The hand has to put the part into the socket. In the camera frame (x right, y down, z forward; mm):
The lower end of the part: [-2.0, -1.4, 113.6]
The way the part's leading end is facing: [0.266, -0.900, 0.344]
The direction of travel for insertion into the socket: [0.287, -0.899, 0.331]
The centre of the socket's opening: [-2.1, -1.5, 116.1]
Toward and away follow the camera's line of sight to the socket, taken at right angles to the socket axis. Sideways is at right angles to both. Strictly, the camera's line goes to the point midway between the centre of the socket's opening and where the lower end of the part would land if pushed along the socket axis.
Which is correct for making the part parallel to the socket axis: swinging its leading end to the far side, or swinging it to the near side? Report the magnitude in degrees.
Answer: 1° to the near side
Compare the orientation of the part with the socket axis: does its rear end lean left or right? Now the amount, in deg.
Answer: 1° right
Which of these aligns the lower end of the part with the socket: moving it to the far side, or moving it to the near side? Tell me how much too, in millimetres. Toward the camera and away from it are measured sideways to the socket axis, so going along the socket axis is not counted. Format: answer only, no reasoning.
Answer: 2 mm to the far side
